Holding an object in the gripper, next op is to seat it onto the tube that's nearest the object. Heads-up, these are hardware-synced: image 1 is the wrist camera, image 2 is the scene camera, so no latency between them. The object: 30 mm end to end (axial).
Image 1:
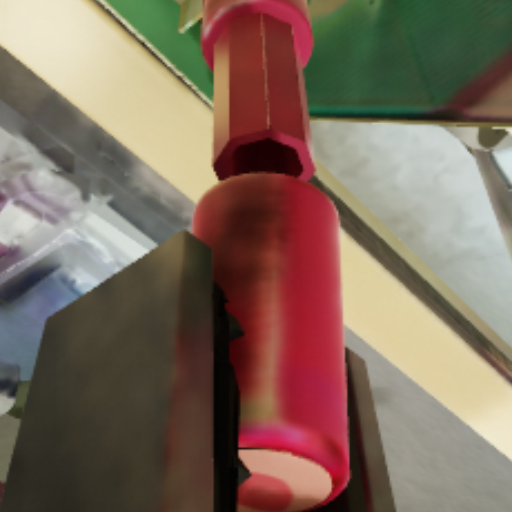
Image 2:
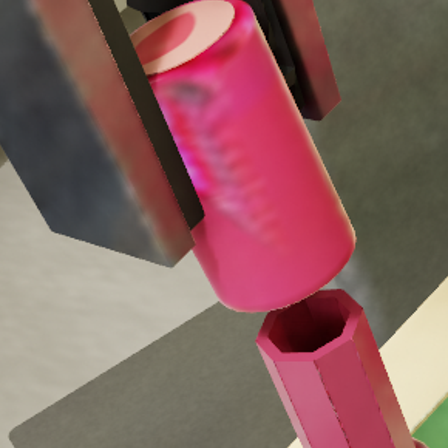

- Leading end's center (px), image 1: (265, 219)
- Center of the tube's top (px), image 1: (264, 168)
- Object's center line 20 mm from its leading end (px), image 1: (258, 378)
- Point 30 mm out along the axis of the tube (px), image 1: (277, 381)
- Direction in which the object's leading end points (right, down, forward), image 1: [0.03, -0.68, 0.73]
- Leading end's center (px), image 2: (285, 265)
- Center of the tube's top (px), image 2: (308, 325)
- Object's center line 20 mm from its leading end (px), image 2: (213, 119)
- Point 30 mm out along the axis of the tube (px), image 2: (222, 114)
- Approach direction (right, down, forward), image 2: [0.35, 0.73, 0.59]
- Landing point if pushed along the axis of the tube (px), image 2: (309, 323)
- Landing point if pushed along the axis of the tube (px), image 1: (262, 167)
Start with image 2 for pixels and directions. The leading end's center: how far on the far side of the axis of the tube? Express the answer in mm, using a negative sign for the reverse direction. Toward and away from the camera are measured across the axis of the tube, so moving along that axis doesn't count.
0.2
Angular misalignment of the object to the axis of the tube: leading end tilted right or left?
Right
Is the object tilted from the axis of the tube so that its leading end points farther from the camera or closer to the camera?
Closer
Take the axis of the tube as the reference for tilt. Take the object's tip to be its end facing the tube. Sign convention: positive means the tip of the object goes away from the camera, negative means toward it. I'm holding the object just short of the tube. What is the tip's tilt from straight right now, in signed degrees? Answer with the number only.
-5
